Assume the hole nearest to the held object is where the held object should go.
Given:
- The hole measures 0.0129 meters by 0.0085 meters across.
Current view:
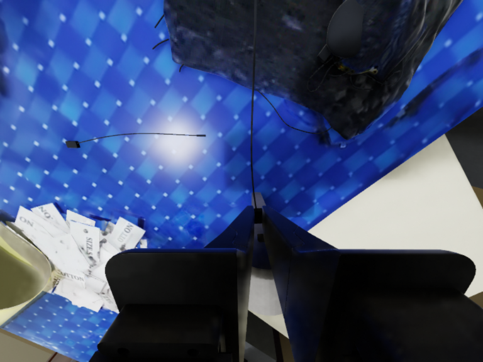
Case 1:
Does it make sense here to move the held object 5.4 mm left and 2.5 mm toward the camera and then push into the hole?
Not yet. That move goes the wrong way. Tilt the held object's back end 4 deg left and 8 deg away from the camera, pivoting on its leading end. Turn it 2 deg clockwise, as seen from its back end. Shift the held object 5.4 mm right and 2.5 mm toward the camera. Then guide it straight in.

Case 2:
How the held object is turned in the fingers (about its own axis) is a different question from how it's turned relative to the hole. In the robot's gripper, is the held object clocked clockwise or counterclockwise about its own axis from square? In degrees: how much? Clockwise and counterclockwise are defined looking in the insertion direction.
Can't tell exactly from this view: probably between 16 deg clockwise and 16 deg counterclockwise. I'd look again from closer, or from another side.
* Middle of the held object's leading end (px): [257, 222]
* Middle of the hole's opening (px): [265, 237]
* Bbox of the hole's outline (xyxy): [256, 233, 275, 242]
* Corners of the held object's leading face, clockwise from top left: [252, 220], [261, 220], [262, 223], [252, 224]
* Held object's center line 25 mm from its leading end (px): [258, 191]
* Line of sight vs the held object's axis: 47 deg
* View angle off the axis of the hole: 50 deg

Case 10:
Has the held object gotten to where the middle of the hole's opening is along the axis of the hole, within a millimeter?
No
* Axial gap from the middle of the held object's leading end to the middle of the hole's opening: 10.8 mm
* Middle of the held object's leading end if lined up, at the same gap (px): [265, 224]
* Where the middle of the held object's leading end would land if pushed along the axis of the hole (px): [257, 235]
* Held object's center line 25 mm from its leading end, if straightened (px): [256, 189]
